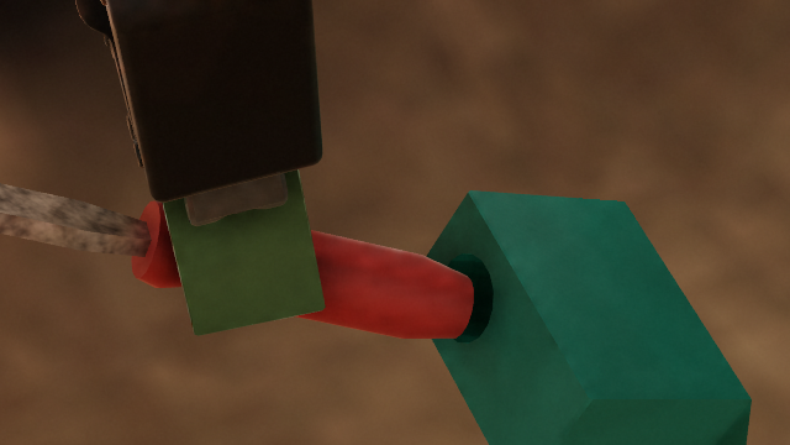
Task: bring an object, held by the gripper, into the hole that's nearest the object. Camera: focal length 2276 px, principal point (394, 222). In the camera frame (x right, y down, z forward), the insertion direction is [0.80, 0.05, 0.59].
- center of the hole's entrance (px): (465, 298)
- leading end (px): (458, 306)
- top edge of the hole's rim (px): (466, 253)
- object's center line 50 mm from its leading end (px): (209, 253)
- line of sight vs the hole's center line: 52°
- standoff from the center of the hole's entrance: 4 mm
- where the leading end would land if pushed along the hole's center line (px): (476, 307)

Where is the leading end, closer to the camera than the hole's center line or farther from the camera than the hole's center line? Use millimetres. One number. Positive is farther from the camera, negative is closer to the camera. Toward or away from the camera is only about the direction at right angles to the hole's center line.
-4

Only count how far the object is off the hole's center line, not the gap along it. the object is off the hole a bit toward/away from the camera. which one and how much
toward, 4 mm

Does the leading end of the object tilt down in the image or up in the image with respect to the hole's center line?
down

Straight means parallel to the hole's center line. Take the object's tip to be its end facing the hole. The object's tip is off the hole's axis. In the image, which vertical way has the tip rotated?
Down

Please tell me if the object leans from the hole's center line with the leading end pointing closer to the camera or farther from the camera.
closer
